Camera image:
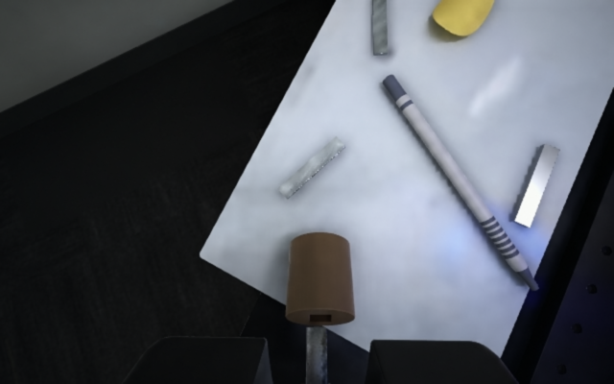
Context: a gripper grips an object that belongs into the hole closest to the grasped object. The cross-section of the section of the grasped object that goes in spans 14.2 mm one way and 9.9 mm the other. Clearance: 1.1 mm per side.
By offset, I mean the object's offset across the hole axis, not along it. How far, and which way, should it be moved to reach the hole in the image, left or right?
2.2 mm right
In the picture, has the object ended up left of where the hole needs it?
Yes
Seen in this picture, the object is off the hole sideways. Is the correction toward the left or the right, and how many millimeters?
Toward the right, 2.2 mm
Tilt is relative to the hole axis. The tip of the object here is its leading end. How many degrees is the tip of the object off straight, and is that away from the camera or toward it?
11°, toward the camera
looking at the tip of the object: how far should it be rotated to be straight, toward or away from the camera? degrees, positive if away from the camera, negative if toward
+11°
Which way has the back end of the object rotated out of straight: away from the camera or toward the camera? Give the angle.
Away from the camera, 11°
